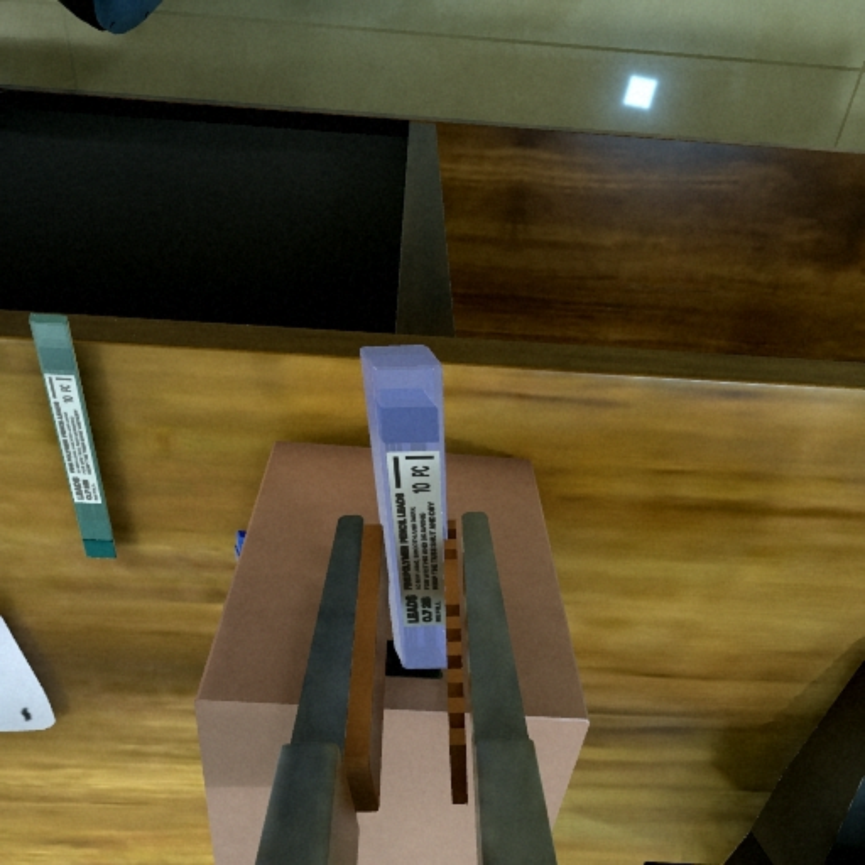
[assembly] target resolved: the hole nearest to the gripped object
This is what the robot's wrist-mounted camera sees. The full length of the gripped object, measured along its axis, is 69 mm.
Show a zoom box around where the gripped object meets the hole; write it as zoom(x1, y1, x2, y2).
zoom(250, 450, 570, 770)
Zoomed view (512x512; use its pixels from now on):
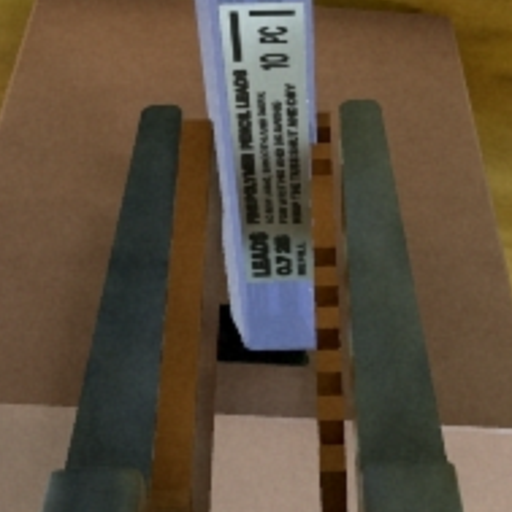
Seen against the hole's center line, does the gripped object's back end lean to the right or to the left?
Left
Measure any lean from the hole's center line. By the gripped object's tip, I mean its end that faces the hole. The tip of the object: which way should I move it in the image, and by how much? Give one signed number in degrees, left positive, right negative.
7°
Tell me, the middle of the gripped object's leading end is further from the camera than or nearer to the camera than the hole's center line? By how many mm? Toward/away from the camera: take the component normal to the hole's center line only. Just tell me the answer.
Nearer, 2.5 mm
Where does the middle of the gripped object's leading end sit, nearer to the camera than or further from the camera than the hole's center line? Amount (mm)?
Nearer, 2.5 mm
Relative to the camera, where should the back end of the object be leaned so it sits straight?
Away from the camera
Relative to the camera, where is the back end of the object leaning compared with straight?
Toward the camera
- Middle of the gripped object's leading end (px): [276, 330]
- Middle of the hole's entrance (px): [248, 333]
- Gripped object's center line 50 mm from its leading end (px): [253, 21]
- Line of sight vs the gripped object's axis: 32°
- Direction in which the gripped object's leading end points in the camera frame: [0.03, 0.76, 0.65]
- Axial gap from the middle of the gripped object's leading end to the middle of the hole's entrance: 4.2 mm
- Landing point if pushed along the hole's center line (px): [273, 354]
